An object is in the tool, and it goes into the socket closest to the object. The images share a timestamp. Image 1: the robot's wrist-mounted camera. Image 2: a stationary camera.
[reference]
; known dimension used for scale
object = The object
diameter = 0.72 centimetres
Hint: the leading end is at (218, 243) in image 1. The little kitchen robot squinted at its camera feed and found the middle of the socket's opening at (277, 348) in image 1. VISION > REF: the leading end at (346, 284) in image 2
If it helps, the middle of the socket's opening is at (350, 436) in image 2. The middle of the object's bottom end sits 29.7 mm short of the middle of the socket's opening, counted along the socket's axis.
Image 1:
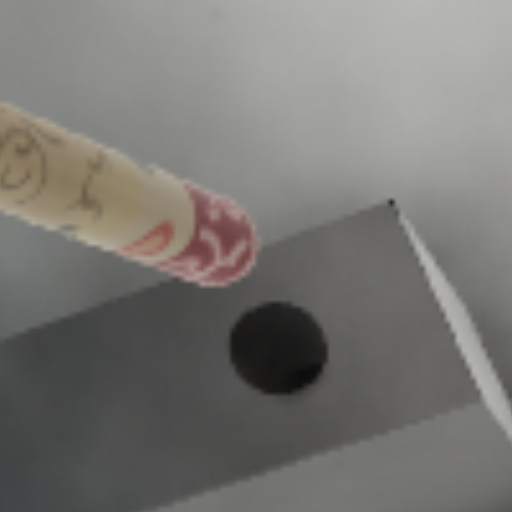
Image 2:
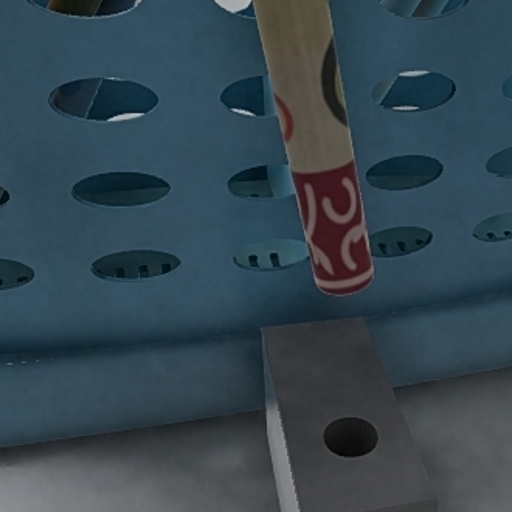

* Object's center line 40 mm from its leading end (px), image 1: (28, 168)
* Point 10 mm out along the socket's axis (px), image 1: (247, 309)
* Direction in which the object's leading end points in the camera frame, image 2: [0.15, 0.84, 0.53]
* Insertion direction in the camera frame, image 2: [-0.06, 0.79, 0.61]
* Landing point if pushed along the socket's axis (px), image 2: (339, 449)
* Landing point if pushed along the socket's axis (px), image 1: (311, 363)

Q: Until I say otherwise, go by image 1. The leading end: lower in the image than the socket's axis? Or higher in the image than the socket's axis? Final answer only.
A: Lower

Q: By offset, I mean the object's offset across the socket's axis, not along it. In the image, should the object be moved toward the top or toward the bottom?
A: Top

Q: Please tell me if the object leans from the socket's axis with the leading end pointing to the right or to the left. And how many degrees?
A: Right, 7.1 degrees

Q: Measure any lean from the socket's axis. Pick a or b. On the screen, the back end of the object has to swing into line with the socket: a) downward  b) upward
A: b

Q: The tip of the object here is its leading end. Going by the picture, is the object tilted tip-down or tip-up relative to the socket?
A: tip-up

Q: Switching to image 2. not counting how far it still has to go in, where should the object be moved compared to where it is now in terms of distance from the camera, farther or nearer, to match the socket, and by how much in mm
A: farther, 2.7 mm

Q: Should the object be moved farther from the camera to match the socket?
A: Yes
